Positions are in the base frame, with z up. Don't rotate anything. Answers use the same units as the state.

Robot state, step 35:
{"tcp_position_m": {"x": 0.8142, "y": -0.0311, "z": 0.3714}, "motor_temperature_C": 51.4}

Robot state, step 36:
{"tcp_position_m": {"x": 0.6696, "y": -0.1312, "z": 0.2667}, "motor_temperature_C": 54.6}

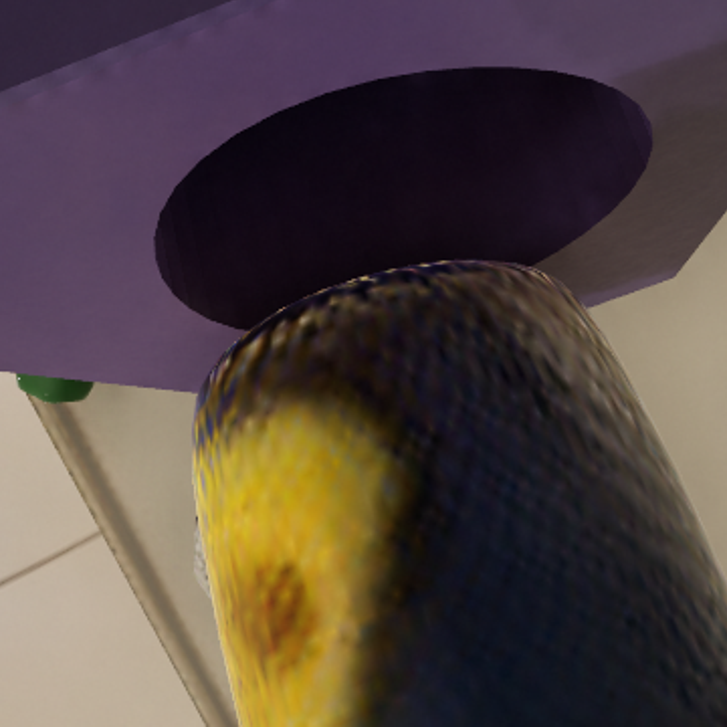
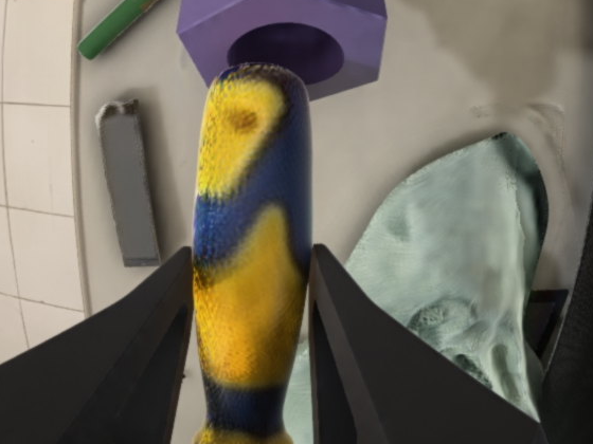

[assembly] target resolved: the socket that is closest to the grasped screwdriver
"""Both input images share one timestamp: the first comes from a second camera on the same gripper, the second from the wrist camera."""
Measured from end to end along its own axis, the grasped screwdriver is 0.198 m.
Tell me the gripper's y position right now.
-0.1312
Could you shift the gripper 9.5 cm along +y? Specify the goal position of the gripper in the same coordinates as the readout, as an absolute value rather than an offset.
{"x": 0.6696, "y": -0.0362, "z": 0.2667}
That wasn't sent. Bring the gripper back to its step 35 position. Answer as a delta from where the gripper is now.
{"x": 0.1446, "y": 0.1001, "z": 0.1047}
